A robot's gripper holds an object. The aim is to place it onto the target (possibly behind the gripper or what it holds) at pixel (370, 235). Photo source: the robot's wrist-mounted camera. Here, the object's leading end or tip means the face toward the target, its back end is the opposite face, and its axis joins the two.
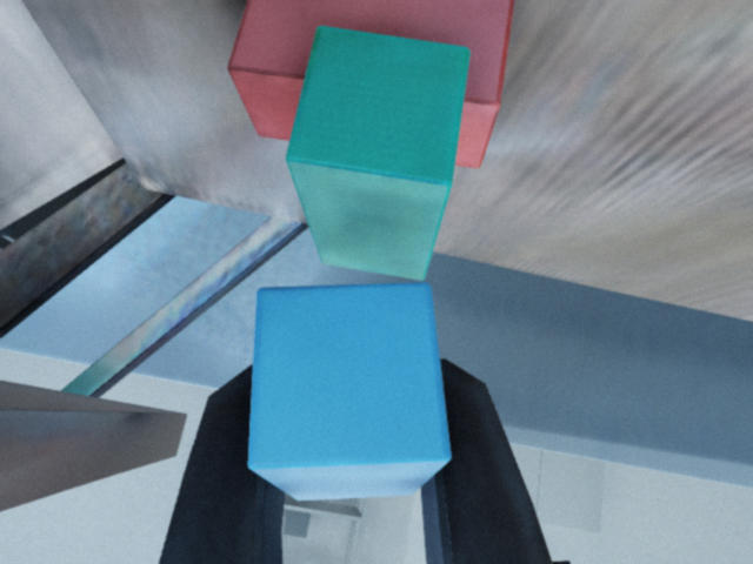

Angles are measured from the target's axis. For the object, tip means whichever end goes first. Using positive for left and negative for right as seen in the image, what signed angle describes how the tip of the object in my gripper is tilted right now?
12°
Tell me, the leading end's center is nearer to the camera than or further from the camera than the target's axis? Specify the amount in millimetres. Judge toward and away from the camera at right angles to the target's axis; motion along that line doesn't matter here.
0 mm
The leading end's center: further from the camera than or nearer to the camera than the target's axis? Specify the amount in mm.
0 mm
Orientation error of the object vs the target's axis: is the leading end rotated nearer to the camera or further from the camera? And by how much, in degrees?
12 degrees further
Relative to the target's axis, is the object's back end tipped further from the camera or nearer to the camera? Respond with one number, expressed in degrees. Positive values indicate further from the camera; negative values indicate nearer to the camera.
-12
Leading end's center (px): (348, 345)
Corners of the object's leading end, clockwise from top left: (255, 284), (432, 279), (404, 381), (296, 386)
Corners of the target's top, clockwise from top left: (281, 156), (455, 183), (424, 282), (320, 265)
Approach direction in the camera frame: [0.17, -0.95, 0.27]
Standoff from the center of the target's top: 25 mm
